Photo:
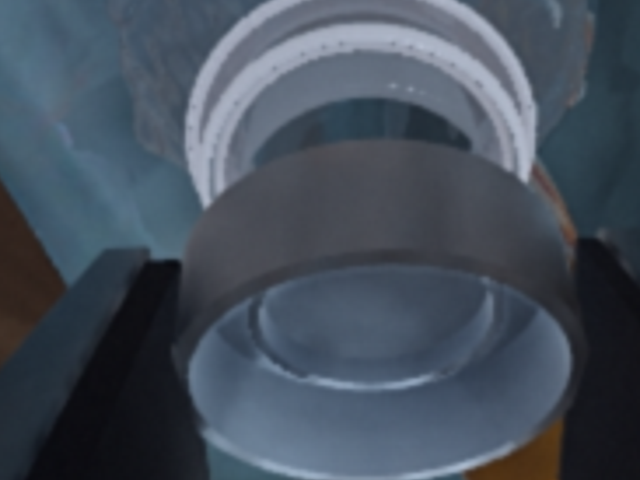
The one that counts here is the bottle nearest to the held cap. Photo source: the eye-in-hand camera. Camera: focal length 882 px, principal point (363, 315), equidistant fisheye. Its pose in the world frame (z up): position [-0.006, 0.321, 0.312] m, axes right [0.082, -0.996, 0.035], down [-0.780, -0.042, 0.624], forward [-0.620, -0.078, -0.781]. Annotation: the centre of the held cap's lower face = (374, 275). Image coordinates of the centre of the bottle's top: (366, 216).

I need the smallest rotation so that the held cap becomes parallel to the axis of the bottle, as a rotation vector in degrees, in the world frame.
[-1, 14, 0]

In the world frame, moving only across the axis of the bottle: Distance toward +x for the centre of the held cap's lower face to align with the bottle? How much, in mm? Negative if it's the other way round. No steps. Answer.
-0.1

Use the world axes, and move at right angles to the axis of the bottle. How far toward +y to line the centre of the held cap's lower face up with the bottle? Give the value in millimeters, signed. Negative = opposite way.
0.3

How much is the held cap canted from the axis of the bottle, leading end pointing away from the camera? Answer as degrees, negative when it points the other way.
-14

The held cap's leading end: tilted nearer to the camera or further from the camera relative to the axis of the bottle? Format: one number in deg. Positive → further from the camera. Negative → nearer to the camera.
-14

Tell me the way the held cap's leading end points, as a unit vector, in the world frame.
[0.24, 0.02, -0.97]

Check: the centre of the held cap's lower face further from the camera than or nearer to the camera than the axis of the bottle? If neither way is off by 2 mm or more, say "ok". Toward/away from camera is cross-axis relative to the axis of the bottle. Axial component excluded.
ok

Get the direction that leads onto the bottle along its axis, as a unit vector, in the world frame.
[0.00, 0.00, -1.00]

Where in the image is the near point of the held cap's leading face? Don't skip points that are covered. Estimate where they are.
(363, 130)

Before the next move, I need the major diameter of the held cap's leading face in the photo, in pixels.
381 px

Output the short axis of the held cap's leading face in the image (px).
249 px

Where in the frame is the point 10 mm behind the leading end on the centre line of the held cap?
(379, 368)

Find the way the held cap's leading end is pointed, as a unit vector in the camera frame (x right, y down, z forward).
[-0.04, -0.79, 0.61]

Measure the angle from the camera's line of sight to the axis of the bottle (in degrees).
32°

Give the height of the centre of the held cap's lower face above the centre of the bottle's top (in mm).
10.0 mm

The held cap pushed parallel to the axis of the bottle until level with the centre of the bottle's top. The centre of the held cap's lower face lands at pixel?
(369, 215)

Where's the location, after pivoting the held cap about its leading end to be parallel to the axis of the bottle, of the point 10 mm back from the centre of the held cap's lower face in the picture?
(379, 348)
